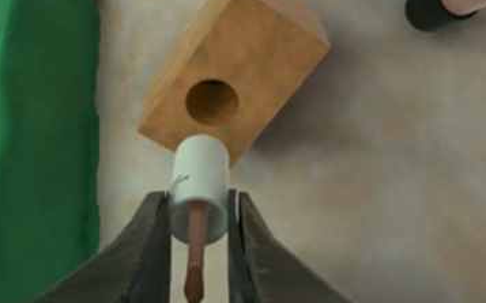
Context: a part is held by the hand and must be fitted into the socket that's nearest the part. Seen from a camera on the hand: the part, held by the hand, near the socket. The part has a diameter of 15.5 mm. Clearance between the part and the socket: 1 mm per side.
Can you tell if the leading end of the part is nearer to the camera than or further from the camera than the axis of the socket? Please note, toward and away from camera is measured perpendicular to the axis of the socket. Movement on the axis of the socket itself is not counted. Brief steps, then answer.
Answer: Leading end at (202, 156), socket at (212, 103)
Gap along the axis ≈ 24.8 mm
Pushed straight in, it lands at (204, 114)
Its miss has a component of 12.1 px further from the camera
Scale that way ≈ 2.66 px/mm
Offset = 12.1 / 2.66 = 4.5 mm
Answer: Further

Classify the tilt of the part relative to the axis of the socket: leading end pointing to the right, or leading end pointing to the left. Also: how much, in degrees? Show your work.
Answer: Leading end at (202, 156)
50 mm back along its center line: (194, 275)
If it were straight, that would be at (195, 285)
The difference has a component of 1.3 px to the left
At about 4.64 px/mm, that's 1.3 / 4.64 = 0.3 mm
Its rear end leans asin(0.3 / 50) = 0° that way
Answer: 0 deg

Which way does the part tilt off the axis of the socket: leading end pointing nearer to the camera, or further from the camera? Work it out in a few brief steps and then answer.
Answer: If it were straight, the part would be seen about 34° from end-on
It's seen about 31° from end-on
Its rear end leans 34 - 31 = 3° nearer to the camera, so its leading end points further from the camera
Answer: Further
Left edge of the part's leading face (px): (175, 155)
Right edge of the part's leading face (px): (228, 157)
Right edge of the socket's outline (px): (238, 104)
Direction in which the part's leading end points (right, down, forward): [-0.01, -0.45, 0.89]
